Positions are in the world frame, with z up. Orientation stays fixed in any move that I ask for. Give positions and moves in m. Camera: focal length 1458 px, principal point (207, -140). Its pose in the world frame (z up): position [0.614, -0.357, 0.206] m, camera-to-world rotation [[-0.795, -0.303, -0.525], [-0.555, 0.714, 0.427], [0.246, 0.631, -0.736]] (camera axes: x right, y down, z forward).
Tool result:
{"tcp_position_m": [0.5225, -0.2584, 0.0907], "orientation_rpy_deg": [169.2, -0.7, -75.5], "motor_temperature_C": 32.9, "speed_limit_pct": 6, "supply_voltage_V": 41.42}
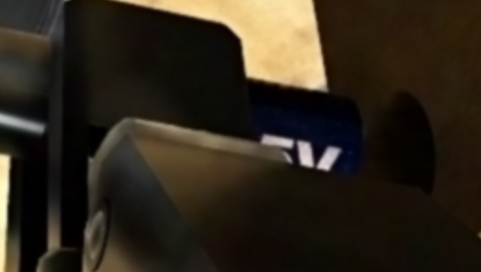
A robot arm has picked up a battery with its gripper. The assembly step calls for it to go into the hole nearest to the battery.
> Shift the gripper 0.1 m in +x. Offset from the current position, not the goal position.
[0.1000, 0.0000, 0.0000]
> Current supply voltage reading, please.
41.42 V
